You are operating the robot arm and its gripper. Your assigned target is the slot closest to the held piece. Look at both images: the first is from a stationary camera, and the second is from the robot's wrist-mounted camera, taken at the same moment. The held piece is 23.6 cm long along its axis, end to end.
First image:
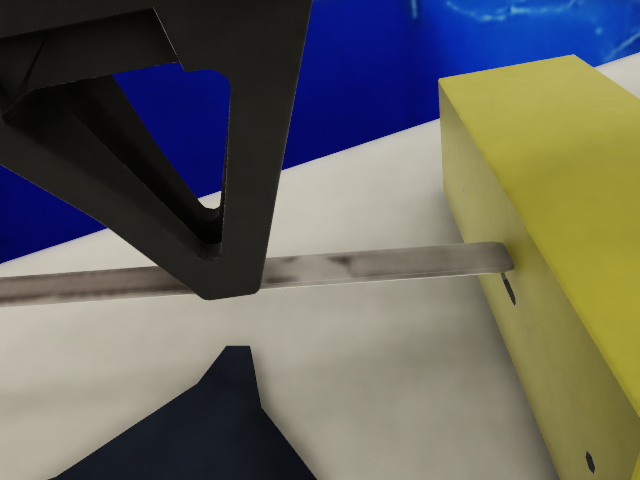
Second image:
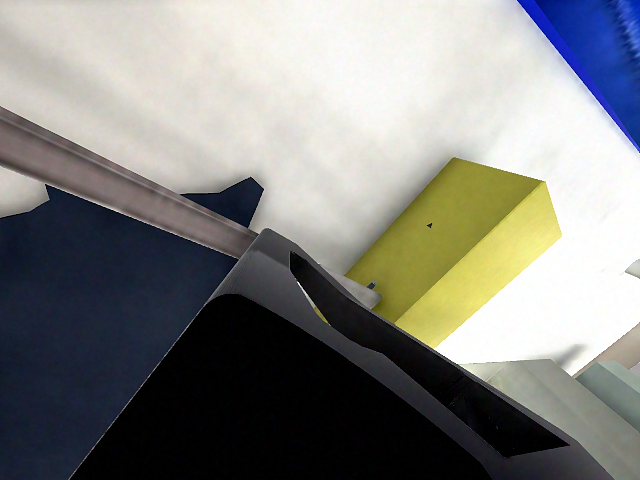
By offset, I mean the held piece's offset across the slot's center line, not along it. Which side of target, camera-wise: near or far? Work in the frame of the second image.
Near.

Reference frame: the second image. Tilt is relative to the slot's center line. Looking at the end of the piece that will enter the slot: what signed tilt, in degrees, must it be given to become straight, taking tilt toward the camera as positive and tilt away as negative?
5°

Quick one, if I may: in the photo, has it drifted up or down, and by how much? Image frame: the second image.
Down, 4.0 mm

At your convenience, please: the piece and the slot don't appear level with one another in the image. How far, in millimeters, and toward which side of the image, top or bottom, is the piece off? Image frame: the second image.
Toward the bottom, 4.0 mm

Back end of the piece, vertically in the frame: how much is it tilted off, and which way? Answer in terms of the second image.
2°, down

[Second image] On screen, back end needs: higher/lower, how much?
Higher, 2°

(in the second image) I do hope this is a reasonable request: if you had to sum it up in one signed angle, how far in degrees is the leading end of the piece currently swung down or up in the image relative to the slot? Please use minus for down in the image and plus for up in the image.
+2°
